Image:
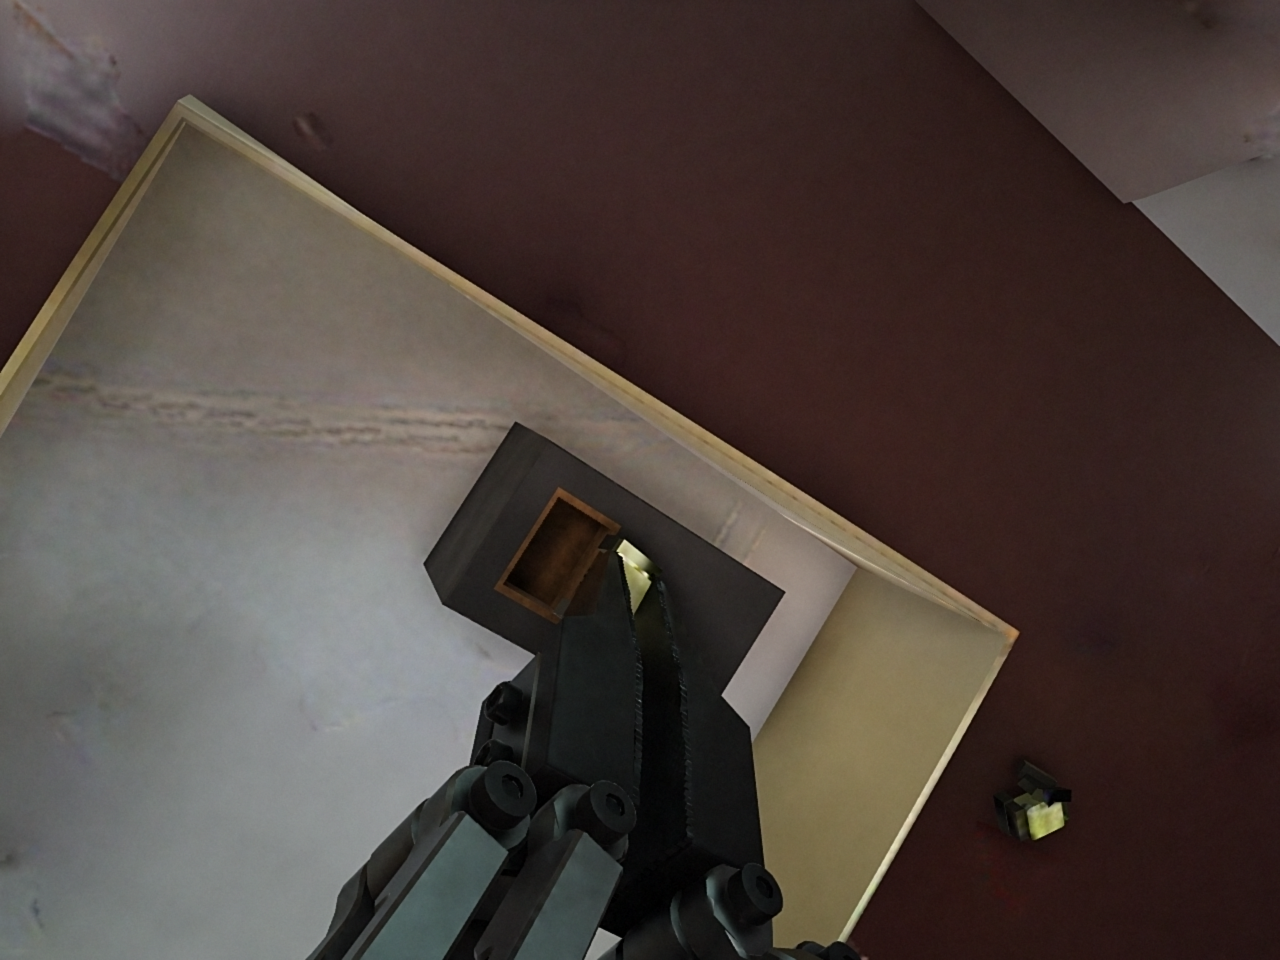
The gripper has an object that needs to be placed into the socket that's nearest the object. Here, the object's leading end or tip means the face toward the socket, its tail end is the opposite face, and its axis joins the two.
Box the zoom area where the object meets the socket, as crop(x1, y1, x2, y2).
crop(440, 460, 700, 720)
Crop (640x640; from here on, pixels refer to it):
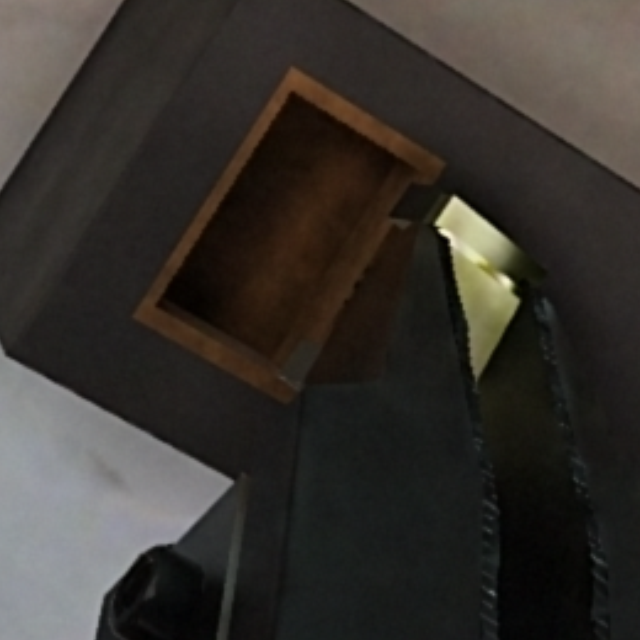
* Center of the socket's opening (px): (291, 238)
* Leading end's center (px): (389, 318)
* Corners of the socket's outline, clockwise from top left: (291, 90), (425, 173), (291, 384), (154, 306)
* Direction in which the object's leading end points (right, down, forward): [-0.42, 0.00, 0.91]
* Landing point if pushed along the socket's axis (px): (383, 312)
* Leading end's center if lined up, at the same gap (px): (297, 244)
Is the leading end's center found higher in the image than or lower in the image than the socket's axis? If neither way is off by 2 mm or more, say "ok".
Lower
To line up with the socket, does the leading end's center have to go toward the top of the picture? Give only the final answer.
Yes
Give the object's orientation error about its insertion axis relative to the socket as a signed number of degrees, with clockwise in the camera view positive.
6.9°
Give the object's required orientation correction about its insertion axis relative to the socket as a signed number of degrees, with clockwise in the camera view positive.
-6.9°
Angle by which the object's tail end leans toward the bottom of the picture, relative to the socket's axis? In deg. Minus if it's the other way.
-9.1
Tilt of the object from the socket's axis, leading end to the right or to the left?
Left
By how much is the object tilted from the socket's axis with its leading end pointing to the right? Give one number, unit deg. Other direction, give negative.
-6.8
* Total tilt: 11.4 deg
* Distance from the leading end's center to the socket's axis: 9 mm
